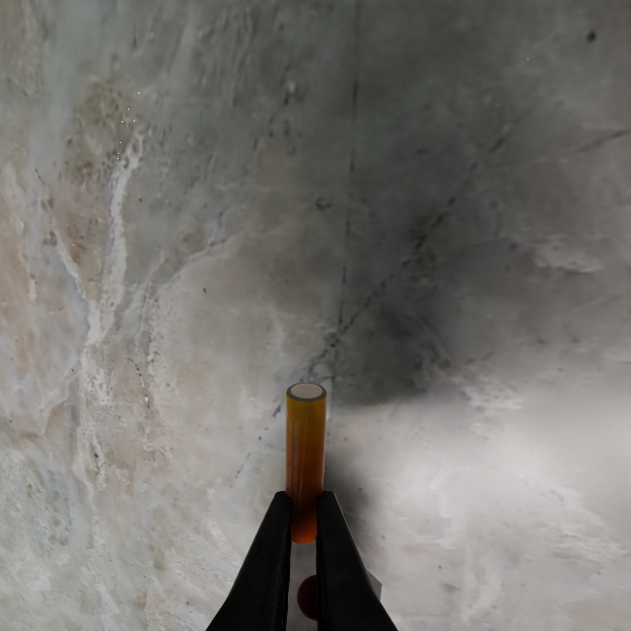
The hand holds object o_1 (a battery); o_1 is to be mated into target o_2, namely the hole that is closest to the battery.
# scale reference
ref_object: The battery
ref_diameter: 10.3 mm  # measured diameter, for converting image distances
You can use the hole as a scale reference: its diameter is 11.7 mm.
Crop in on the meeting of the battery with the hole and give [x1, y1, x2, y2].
[170, 341, 460, 631]
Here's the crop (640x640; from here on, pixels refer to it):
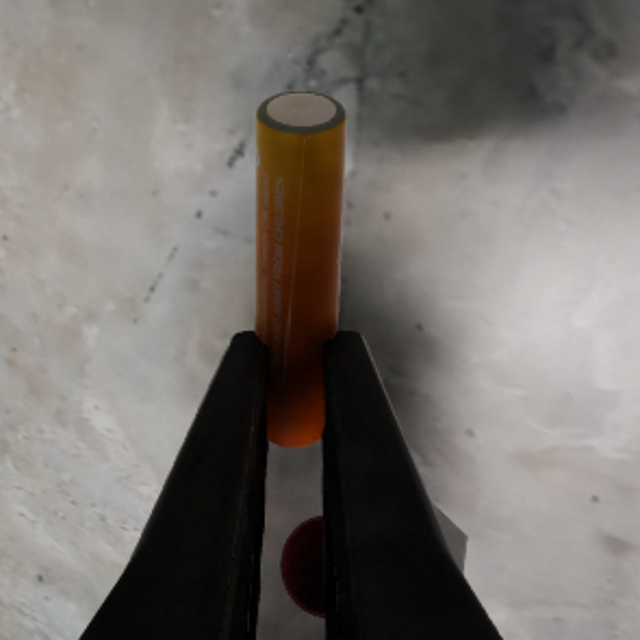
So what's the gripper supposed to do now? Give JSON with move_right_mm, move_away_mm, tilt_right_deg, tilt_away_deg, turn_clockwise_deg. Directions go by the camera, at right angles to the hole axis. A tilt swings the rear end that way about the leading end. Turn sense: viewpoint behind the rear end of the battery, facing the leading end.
{"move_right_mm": 5.3, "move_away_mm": -3.2, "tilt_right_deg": 0, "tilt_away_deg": -1, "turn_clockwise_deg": 0}
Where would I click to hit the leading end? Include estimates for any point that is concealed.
(293,421)
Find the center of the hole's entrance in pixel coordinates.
(329,563)
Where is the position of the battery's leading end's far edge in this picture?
(296,388)
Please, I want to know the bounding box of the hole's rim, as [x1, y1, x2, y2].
[284, 518, 373, 614]
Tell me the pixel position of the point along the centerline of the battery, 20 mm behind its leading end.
(297,289)
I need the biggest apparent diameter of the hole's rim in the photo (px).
96
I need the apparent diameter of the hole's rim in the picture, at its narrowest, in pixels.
89
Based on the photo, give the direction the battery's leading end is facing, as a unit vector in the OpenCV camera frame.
[-0.03, 0.96, 0.27]
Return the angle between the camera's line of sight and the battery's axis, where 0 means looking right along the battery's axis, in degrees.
42
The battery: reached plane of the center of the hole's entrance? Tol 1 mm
No
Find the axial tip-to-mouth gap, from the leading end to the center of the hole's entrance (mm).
19.7
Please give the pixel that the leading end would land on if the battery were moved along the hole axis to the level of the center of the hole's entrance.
(289,536)
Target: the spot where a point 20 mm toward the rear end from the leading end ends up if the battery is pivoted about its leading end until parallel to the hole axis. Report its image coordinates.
(297,290)
